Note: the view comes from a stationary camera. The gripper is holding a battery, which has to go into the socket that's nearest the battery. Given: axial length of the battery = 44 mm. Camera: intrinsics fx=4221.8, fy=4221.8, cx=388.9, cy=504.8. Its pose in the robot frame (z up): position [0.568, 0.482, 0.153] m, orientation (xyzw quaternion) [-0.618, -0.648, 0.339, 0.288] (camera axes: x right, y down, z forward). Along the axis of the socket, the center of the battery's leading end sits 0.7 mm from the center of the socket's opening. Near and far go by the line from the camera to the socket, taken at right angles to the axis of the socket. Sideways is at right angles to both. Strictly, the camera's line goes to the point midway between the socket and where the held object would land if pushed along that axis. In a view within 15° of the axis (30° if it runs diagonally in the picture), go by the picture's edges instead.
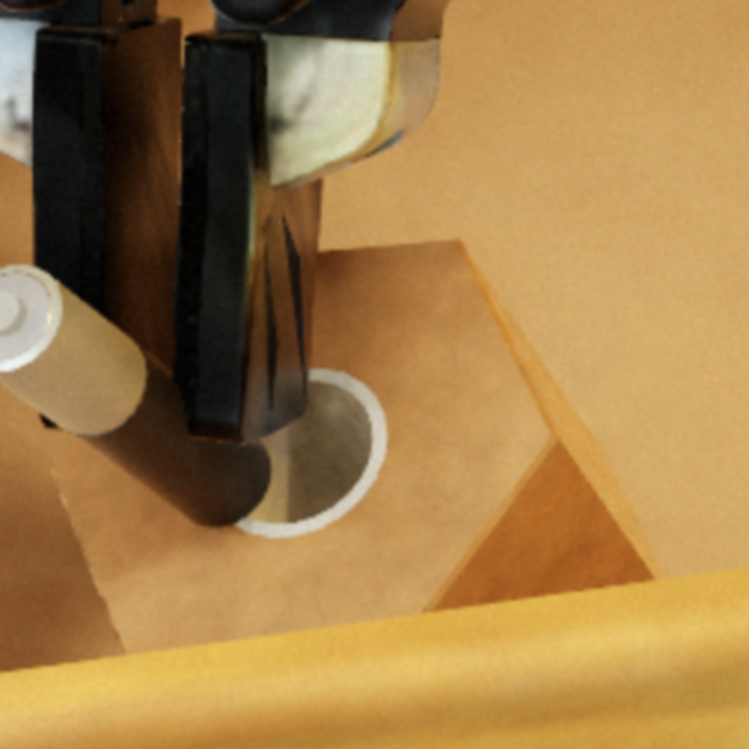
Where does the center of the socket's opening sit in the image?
[295, 452]

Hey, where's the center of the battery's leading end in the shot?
[224, 480]

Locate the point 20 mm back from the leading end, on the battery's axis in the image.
[127, 406]

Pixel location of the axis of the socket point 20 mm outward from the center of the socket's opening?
[211, 345]

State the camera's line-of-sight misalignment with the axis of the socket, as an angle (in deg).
38

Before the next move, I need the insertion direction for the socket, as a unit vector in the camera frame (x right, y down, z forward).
[0.37, 0.48, 0.80]

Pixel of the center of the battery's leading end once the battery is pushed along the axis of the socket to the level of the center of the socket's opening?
[227, 483]

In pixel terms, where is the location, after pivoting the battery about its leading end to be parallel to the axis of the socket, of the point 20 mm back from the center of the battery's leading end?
[138, 375]

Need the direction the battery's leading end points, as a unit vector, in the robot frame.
[-0.50, 0.34, -0.80]

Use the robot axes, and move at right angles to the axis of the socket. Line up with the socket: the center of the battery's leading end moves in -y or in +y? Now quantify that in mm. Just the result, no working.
6.6 mm +y

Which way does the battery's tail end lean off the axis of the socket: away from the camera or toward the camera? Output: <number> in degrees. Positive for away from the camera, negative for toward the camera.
-6

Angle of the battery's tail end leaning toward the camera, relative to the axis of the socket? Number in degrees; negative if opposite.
6

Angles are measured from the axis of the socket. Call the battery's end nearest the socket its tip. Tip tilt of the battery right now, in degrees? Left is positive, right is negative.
-7°

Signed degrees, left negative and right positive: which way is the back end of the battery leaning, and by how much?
-7°
